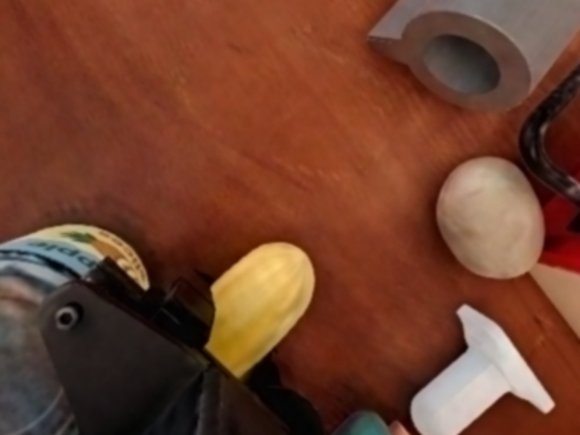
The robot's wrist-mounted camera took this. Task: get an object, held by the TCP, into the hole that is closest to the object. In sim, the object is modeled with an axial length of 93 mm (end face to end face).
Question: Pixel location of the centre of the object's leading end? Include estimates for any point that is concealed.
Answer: (304, 255)

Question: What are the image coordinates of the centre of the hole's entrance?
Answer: (458, 66)

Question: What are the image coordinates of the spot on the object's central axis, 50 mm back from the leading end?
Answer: (214, 339)

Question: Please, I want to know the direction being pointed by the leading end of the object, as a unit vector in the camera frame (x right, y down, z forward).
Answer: [0.67, -0.71, -0.22]

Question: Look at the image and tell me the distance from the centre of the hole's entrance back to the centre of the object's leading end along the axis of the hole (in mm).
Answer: 97 mm

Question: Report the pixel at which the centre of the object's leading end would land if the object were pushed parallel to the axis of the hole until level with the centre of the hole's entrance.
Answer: (461, 62)

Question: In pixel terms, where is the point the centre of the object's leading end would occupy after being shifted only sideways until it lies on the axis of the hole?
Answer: (303, 255)

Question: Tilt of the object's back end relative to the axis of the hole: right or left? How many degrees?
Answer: left, 7°

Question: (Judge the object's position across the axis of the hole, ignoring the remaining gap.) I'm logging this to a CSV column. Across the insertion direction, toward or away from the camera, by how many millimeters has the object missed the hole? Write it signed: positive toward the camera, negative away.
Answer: 3

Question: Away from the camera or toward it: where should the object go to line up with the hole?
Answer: Away from it

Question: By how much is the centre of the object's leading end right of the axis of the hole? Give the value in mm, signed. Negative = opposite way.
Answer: 0

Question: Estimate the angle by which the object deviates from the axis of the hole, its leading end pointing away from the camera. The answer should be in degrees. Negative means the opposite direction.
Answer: -21

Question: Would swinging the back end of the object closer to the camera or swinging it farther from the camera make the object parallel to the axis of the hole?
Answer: closer
